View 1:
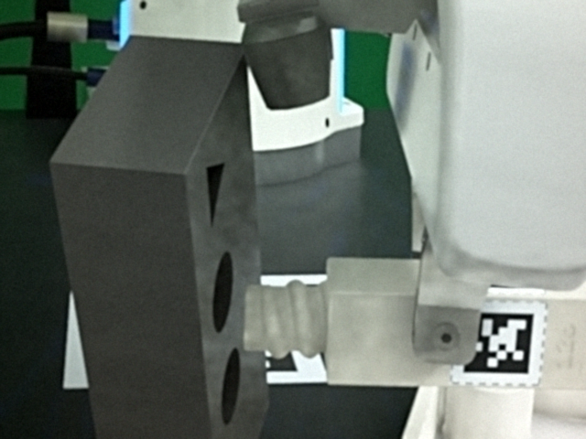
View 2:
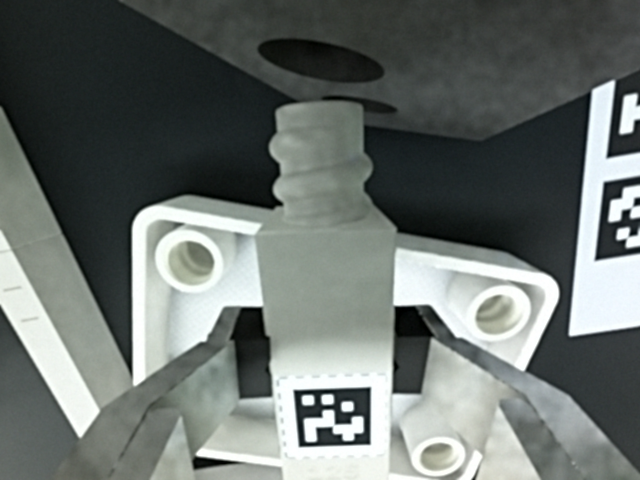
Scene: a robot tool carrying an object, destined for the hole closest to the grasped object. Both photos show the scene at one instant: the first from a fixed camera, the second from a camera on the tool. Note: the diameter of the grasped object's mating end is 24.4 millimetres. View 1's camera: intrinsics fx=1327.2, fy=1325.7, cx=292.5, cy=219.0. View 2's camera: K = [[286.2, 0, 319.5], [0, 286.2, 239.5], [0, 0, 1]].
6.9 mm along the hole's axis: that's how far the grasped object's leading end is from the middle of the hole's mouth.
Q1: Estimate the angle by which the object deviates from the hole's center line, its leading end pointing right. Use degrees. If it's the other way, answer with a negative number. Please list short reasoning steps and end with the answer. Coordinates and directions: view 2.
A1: Leading end at (319, 108)
50 mm back along its center line: (328, 301)
If it were straight, that would be at (291, 298)
The difference has a component of 36.7 px right
At about 3.53 px/mm, that's 36.7 / 3.53 = 10.4 mm
Its tail end leans asin(10.4 / 50) = 12° that way, so its leading end points left
=> -12

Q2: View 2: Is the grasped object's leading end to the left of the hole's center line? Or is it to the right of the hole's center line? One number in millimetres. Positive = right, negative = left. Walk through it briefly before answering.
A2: Leading end at (319, 108), hole at (321, 64)
Gap along the axis ≈ 6.9 mm
Pushed straight in, it lands at (324, 75)
Its miss has a component of 4.0 px right
Scale that way ≈ 4.73 px/mm
Offset = 4.0 / 4.73 = 0.8 mm
=> 0.8

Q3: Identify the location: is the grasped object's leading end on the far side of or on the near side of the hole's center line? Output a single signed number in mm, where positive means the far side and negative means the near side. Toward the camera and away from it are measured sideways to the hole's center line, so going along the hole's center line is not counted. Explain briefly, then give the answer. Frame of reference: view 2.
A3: View 2: leading end at (319, 108), hole at (321, 64)
View 1: leading end at (245, 317), hole at (223, 292)
Let g be the gap along the axis, d the offset away from view 2's camera, and s the offset to the right in view 2
s ≈ 0.8 mm
In view 2 it looks 8.6 mm out along the axis: 0.97 g + 0.25 d = 8.6
In view 1 it looks 7.0 mm across the axis (down is positive): 0.94 d - 0.34 s = 7.0
Solving: g = 6.9 mm, d = 7.7 mm
=> 7.7

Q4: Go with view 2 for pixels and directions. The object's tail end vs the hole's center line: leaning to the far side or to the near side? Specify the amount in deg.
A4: 1 degree to the near side
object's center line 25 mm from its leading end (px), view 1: (326, 319)
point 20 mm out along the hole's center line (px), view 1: (287, 298)
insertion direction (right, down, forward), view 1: [-0.98, -0.09, 0.18]
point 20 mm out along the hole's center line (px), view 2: (306, 167)
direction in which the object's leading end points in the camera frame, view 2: [-0.05, -0.96, -0.29]
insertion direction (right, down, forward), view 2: [0.16, -0.94, -0.29]
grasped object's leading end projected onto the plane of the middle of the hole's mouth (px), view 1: (223, 315)

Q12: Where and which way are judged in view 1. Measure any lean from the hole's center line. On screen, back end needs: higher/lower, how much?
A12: Lower, 5°

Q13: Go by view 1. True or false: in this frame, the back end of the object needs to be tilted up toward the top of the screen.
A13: False

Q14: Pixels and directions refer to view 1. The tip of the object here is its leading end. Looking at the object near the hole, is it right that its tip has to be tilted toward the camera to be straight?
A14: No
